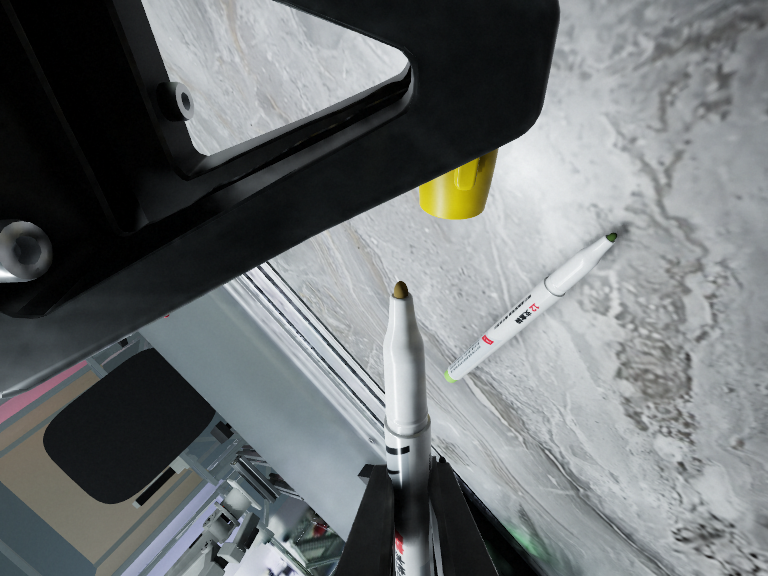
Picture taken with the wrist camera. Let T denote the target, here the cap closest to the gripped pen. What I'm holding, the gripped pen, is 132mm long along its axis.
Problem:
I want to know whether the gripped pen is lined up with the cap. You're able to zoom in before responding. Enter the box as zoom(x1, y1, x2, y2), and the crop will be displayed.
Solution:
zoom(180, 110, 510, 440)
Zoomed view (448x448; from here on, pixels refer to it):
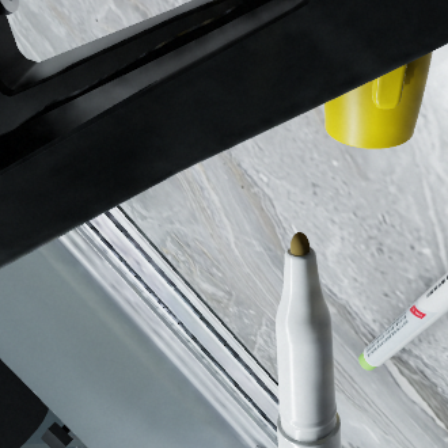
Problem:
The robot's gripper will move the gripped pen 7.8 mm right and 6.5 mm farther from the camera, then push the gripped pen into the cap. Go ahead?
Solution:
No. Tilt the gripped pen's back end 5° left and 13° farther from the camera, pivoting on its leading end. Then make that move, and slide it straight in.
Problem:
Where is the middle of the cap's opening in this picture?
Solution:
(369, 127)
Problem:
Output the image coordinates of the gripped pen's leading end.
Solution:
(299, 232)
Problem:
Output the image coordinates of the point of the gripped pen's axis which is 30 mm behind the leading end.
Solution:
(307, 409)
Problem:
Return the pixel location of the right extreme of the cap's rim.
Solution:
(408, 129)
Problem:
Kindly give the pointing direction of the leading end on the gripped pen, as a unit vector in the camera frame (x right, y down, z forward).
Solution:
[-0.06, -0.90, -0.43]
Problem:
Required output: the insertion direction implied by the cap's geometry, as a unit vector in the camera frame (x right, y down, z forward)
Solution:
[-0.01, -0.78, -0.63]
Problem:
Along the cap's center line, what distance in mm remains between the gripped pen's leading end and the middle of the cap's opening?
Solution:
12.0 mm
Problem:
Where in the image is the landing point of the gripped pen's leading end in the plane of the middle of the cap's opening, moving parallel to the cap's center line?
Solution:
(301, 150)
